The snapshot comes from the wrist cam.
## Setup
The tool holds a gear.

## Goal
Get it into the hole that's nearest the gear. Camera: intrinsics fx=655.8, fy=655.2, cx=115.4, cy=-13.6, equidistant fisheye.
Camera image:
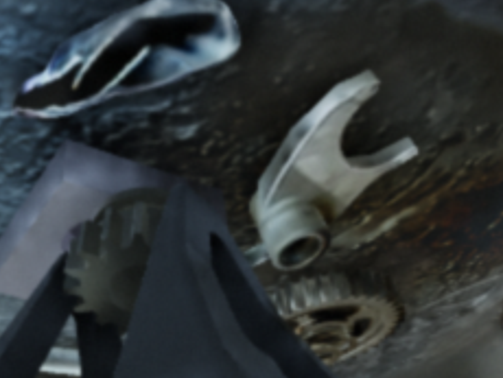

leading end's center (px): (147,230)
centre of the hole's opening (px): (113,247)
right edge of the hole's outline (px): (165,245)
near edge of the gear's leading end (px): (148,187)
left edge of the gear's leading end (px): (90,228)
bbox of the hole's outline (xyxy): [61, 216, 165, 274]
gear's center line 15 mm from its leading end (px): (145,270)
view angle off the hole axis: 55°
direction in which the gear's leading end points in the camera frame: [0.08, -0.37, 0.93]
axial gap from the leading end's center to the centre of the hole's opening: 9.9 mm
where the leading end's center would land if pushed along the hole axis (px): (146,201)
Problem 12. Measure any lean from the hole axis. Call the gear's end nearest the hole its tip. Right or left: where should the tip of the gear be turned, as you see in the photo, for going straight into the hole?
left
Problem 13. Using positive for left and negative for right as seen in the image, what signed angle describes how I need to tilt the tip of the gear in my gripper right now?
4°
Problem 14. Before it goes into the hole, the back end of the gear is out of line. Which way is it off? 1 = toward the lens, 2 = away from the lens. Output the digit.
1
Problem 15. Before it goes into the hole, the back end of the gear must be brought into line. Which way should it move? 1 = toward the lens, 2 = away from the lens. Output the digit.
2
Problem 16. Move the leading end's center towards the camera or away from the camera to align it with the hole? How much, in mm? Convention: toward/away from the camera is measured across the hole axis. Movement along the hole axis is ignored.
away, 21.9 mm
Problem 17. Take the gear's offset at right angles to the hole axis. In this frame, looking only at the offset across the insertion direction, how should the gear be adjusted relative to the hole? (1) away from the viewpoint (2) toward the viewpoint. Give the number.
1
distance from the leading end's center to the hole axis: 23.9 mm
